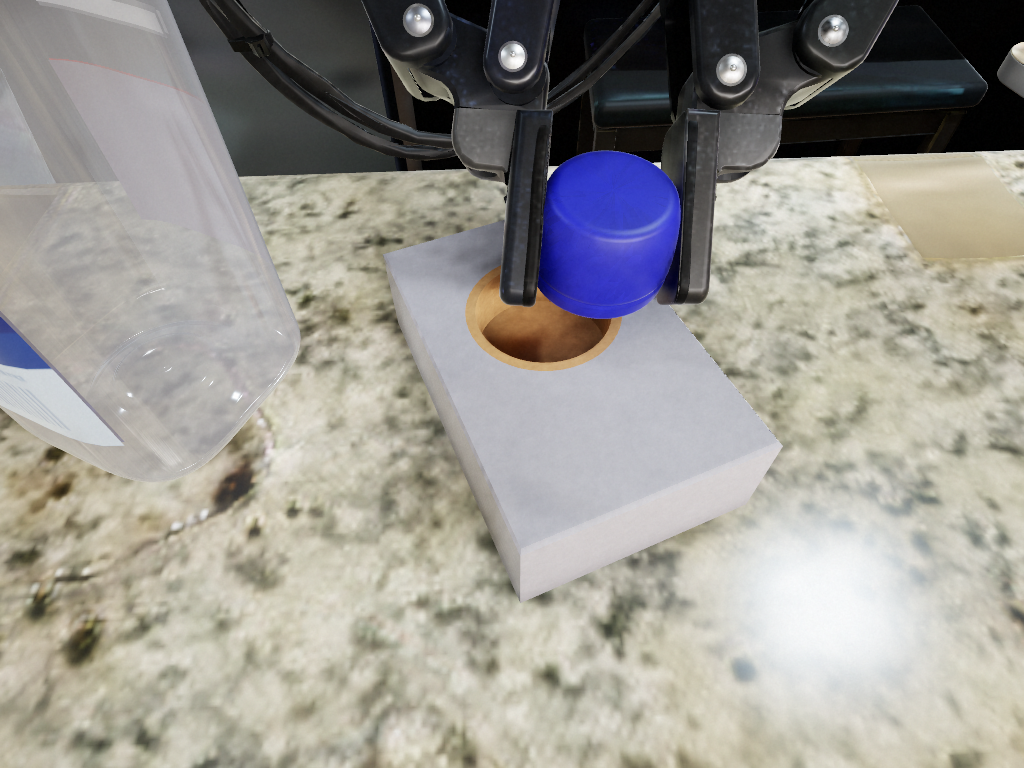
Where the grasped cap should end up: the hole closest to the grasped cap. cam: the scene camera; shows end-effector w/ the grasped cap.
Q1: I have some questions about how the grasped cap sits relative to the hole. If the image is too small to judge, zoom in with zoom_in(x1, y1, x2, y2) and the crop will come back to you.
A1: zoom_in(400, 60, 780, 440)
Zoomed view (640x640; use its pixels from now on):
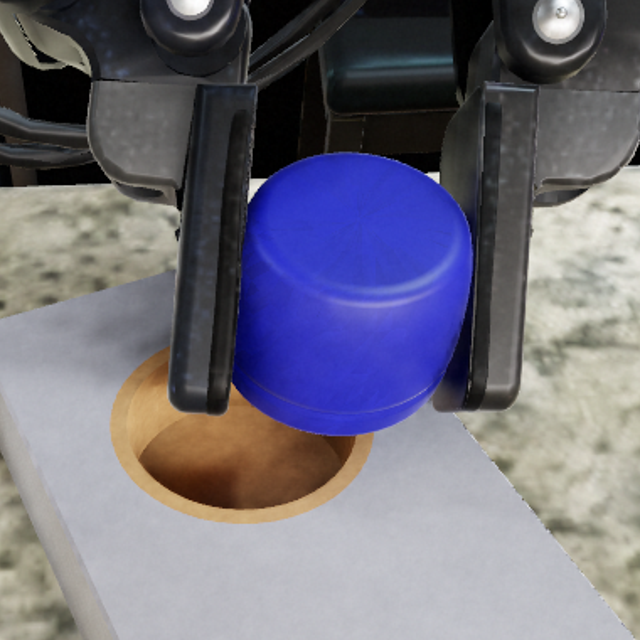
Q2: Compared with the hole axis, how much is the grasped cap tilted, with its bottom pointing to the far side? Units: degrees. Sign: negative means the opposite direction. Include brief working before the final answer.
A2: If it were straight, the grasped cap would be seen about 47° from end-on
It's seen about 42° from end-on
Its tail end leans 47 - 42 = 5° to the near side, so its bottom points to the far side
So: 5
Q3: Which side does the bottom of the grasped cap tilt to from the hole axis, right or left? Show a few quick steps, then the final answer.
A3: Bottom at [330, 354]
20 mm back along its center line: [352, 243]
If it were straight, that would be at [346, 231]
The difference has a component of 6.5 px right
At about 8.34 px/mm, that's 6.5 / 8.34 = 0.8 mm
Its tail end leans asin(0.8 / 20) = 2° that way, so its bottom points left
So: Left
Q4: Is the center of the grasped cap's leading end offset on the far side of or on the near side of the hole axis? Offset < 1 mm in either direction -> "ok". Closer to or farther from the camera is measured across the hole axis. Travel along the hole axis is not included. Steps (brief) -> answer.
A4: Bottom at [330, 354], hole at [241, 420]
Gap along the axis ≈ 10.4 mm
Pushed straight in, it lands at [323, 408]
Its miss has a component of 18.4 px to the far side
Scale that way ≈ 5.05 px/mm
Offset = 18.4 / 5.05 = 3.6 mm
So: Far side
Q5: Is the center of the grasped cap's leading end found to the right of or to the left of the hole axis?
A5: Right
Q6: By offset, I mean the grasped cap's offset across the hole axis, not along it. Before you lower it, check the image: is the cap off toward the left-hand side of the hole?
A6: No
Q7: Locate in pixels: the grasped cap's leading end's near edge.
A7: [324, 442]
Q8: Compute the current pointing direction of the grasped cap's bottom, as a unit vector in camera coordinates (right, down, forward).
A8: [-0.02, 0.52, 0.86]
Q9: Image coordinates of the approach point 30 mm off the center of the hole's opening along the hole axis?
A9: [249, 247]
